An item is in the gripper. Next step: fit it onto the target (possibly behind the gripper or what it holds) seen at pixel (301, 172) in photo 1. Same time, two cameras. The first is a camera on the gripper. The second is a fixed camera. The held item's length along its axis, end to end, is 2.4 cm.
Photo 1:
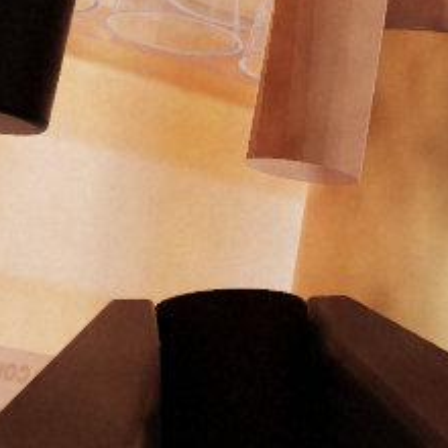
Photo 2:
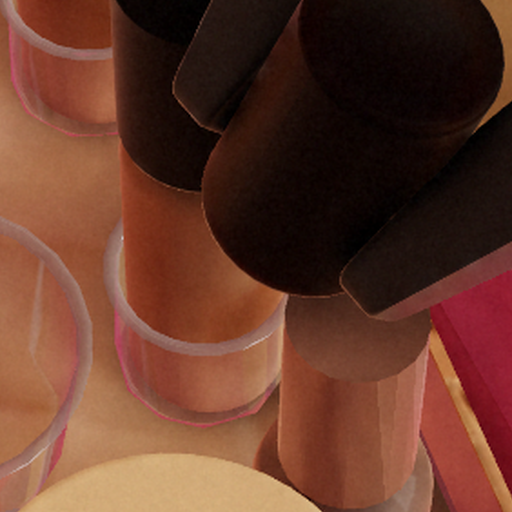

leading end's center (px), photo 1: x=229, y=304
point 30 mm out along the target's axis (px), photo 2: x=375, y=99
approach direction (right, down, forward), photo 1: [0.19, -0.96, 0.22]
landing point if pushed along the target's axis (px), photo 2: x=290, y=302
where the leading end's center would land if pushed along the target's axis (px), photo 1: x=253, y=167
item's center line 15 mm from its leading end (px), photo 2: x=361, y=107
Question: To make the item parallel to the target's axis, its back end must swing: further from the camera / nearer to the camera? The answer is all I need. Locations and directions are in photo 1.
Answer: further
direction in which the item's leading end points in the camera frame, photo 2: [-0.23, 0.56, 0.79]
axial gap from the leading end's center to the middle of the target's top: 13 mm
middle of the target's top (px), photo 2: x=357, y=317
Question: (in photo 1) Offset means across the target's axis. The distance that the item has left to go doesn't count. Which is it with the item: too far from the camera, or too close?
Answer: Too far from the camera, 2 mm.
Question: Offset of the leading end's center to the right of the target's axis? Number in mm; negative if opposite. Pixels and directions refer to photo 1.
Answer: -5
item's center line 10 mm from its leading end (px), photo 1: x=235, y=413
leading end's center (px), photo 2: x=295, y=210
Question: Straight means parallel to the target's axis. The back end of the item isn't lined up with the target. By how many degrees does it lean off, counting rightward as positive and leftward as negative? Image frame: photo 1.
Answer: +13°
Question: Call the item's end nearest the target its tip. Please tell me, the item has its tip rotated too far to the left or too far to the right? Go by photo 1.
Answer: Too far to the left.
